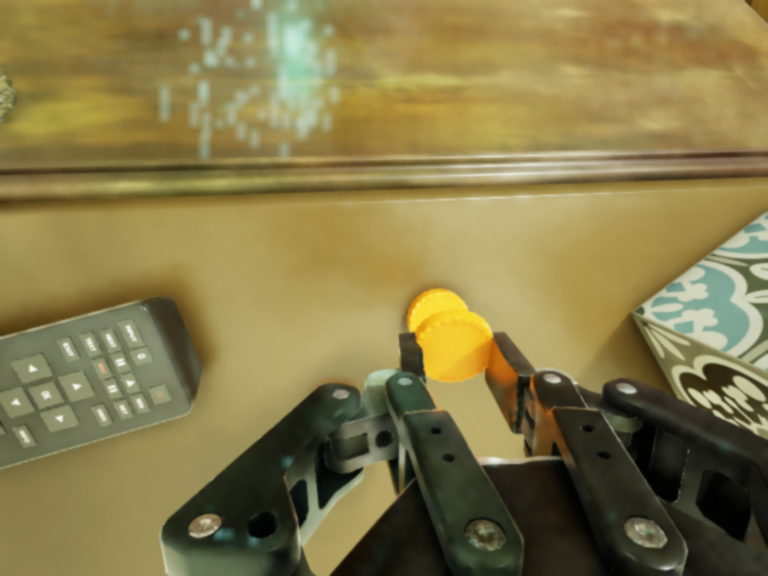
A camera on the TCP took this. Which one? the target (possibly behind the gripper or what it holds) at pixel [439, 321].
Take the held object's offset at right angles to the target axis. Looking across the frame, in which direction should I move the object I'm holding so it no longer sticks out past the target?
To the right.
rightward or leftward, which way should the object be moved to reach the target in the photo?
rightward
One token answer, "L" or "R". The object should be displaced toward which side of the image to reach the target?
R
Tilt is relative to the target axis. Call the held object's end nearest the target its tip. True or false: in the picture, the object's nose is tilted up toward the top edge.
True
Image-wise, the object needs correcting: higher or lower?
Lower
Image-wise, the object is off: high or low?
High
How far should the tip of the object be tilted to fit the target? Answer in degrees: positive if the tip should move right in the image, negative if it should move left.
-9°
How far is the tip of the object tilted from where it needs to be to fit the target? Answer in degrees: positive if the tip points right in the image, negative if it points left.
+9°
